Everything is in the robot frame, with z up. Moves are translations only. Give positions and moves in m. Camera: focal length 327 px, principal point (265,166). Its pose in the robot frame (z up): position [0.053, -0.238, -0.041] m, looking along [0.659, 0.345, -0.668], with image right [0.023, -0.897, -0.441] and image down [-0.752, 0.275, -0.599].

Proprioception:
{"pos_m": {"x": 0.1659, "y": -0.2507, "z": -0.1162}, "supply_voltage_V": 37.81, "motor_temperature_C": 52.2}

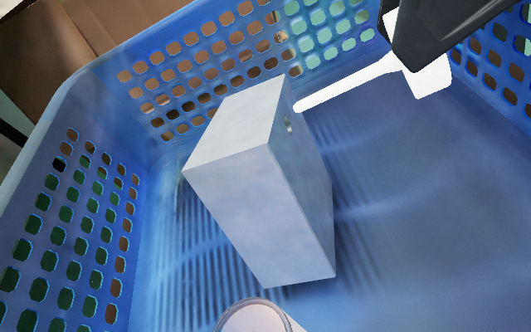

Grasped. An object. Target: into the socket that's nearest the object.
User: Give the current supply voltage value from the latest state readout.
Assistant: 37.81 V

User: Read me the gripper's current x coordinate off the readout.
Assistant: 0.1659 m

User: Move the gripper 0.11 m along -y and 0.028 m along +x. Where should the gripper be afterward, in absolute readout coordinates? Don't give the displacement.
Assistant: {"x": 0.1939, "y": -0.3607, "z": -0.1162}
